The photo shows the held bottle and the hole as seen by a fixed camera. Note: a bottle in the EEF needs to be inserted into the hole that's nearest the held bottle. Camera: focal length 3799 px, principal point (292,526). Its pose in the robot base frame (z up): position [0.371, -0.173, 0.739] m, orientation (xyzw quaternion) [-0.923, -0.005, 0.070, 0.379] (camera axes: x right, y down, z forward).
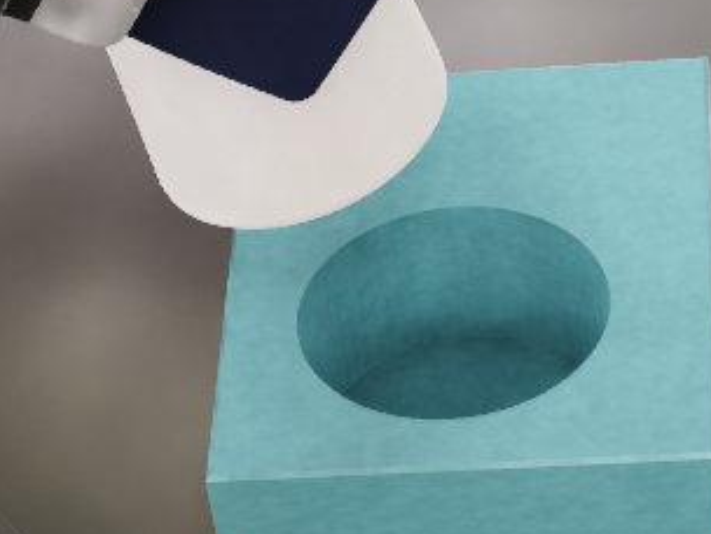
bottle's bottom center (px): (305,130)
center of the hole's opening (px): (452,309)
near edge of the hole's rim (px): (470,417)
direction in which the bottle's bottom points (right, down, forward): [0.33, 0.68, 0.66]
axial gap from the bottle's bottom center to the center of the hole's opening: 32.1 mm
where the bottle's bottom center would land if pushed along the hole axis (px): (338,340)

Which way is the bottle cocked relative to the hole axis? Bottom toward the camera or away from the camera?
toward

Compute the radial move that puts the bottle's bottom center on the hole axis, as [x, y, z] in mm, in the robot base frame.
[13.5, 4.3, 0.0]

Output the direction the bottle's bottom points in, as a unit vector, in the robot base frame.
[0.21, 0.00, -0.98]

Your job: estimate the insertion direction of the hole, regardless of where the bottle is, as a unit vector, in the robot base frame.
[0.00, 0.00, -1.00]

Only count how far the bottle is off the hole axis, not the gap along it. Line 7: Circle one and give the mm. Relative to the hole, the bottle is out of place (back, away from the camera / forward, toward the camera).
Forward, toward the camera, 2.4 mm

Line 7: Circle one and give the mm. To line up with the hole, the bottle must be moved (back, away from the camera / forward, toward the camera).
Back, away from the camera, 2.4 mm

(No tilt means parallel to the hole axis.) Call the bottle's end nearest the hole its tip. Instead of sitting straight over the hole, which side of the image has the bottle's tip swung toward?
Right

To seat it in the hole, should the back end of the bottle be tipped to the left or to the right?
right
